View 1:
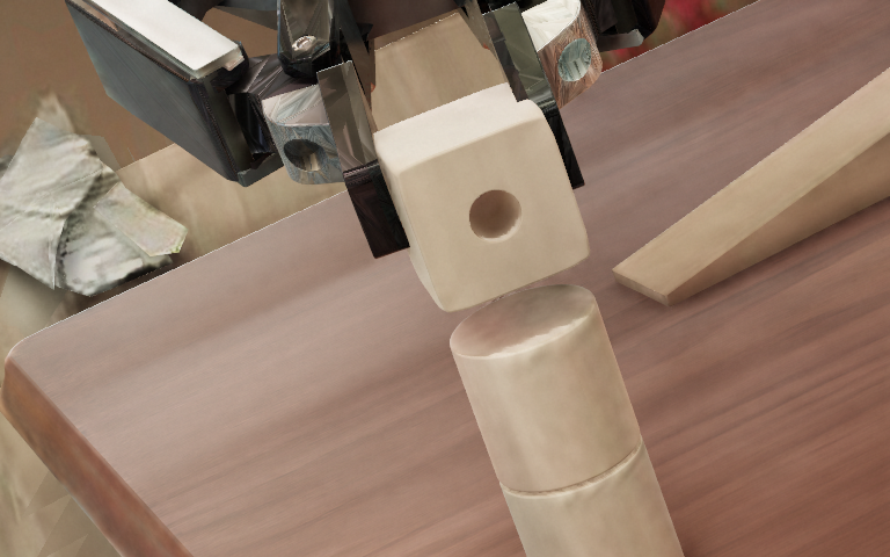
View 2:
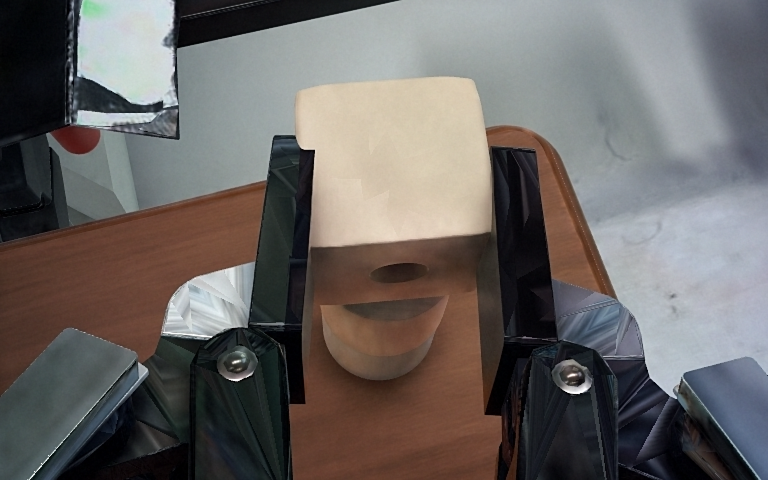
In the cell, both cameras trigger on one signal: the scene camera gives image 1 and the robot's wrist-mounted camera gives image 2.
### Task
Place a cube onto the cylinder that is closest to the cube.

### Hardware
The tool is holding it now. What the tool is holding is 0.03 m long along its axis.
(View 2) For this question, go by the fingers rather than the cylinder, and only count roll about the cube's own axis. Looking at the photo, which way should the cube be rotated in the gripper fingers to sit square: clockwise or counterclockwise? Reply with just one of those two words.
clockwise
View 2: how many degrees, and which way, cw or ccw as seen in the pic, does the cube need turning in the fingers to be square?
8° cw
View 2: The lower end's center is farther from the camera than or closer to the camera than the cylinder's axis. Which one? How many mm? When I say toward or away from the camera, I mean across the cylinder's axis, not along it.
0 mm
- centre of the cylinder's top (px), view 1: (521, 319)
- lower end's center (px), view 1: (504, 268)
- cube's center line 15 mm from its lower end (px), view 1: (478, 196)
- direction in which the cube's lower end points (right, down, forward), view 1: [0.32, 0.89, 0.34]
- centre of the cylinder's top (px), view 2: (386, 249)
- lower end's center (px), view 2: (387, 229)
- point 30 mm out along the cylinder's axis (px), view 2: (392, 182)
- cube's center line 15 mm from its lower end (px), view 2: (390, 196)
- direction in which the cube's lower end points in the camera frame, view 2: [-0.03, 0.36, 0.93]
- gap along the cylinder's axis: 11 mm
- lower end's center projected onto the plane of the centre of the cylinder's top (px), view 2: (386, 250)
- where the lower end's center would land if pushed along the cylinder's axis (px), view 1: (521, 318)
